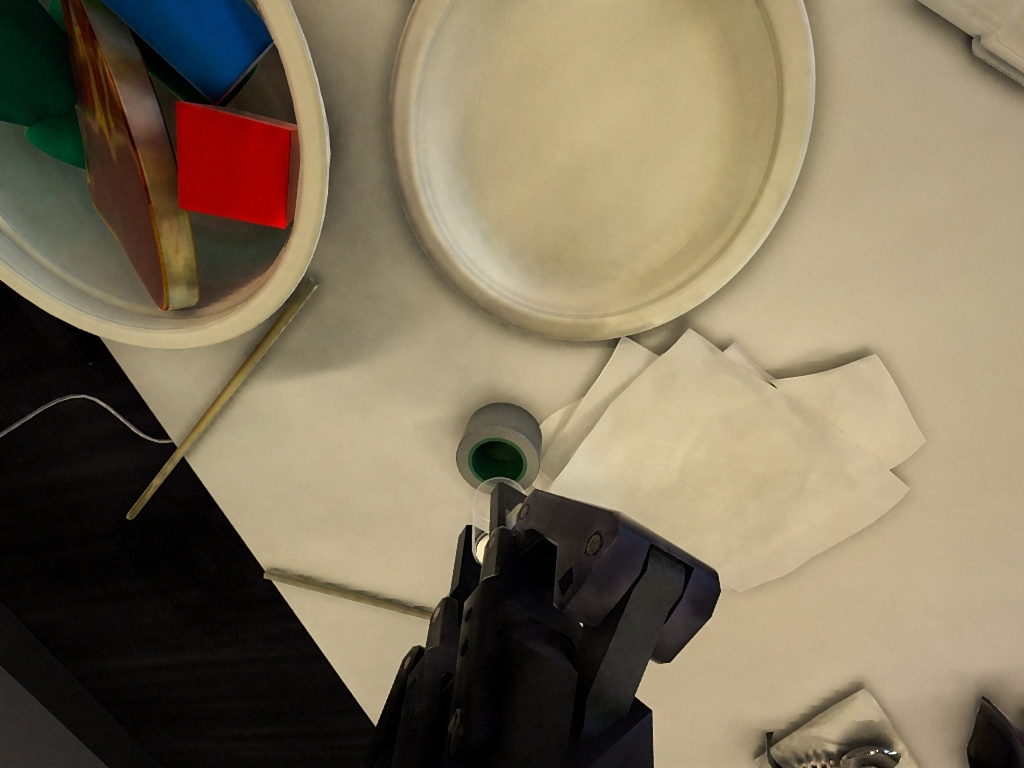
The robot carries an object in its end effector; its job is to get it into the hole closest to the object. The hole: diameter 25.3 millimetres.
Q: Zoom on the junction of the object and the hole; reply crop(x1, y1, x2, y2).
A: crop(420, 420, 570, 570)
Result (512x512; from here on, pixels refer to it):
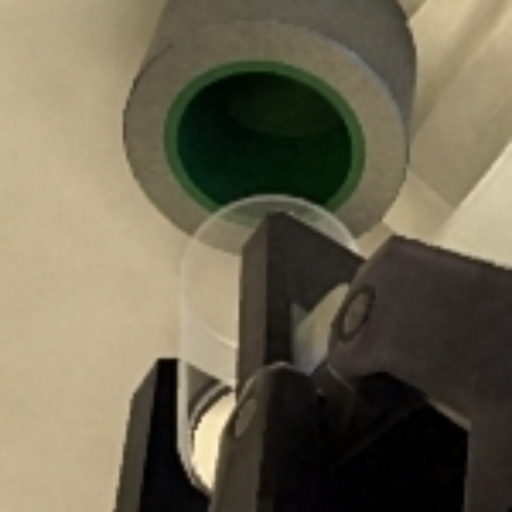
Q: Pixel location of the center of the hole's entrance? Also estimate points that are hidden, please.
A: (263, 147)
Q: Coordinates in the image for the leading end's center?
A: (272, 276)
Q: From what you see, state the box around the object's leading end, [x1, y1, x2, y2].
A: [180, 195, 363, 354]
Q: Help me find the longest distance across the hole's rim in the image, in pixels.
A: 178 px
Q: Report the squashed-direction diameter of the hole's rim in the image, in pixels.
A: 145 px
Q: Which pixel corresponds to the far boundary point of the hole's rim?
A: (248, 216)
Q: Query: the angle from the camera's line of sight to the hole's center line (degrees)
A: 36 degrees
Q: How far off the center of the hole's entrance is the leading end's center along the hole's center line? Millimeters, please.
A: 21.6 mm
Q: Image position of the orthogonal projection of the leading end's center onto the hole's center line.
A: (240, 243)
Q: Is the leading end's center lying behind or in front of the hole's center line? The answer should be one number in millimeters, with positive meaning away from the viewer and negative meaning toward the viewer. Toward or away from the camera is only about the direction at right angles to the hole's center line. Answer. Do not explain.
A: 4.1
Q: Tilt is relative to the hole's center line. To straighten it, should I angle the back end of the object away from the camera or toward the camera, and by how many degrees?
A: Away from the camera, 9 degrees
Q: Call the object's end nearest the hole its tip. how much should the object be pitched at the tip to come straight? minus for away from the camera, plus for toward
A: +9°
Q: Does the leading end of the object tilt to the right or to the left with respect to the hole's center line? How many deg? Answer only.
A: left, 6 degrees
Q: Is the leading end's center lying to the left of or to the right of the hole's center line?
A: right
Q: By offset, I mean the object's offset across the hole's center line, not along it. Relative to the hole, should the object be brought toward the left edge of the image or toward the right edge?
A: It should be brought toward the left edge.
